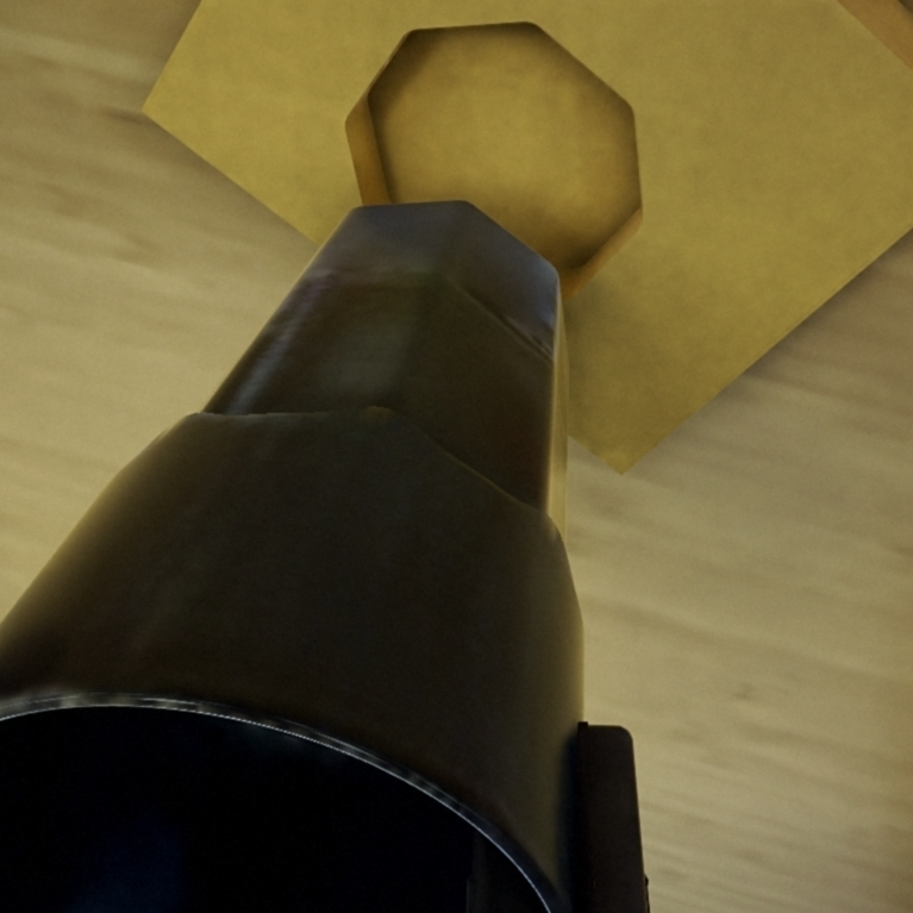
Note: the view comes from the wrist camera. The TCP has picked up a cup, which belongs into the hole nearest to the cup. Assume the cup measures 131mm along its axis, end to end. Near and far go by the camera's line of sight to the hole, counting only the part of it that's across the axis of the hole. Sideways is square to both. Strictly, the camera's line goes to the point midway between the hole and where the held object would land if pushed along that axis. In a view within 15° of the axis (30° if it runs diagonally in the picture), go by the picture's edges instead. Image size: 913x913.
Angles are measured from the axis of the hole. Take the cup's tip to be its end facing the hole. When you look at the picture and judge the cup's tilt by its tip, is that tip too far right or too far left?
The tip is too far left.

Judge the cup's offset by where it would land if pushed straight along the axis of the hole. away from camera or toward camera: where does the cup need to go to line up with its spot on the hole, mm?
toward camera, 26.2 mm

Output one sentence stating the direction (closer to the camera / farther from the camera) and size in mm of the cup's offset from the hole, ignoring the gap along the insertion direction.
The cup is 26.2 mm farther from the camera.

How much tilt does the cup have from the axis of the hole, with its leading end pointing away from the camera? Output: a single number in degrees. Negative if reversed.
3.8

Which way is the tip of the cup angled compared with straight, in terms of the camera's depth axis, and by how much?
Away from the camera, 3.8°

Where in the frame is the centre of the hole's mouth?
x=493, y=173

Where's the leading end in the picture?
x=433, y=322

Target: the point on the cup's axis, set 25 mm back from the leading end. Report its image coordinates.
x=408, y=393

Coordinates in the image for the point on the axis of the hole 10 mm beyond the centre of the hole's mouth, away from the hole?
x=480, y=196

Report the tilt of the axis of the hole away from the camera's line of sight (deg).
28.4

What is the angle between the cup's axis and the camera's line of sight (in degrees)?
32.3

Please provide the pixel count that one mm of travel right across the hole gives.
5.4

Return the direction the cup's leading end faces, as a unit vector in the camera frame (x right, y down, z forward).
[0.11, -0.60, 0.79]

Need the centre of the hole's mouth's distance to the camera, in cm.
23.6 cm

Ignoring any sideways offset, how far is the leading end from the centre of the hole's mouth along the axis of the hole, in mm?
14.8 mm

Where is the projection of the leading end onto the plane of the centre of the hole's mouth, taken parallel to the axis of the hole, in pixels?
x=453, y=284

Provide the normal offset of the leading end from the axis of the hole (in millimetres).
26.4
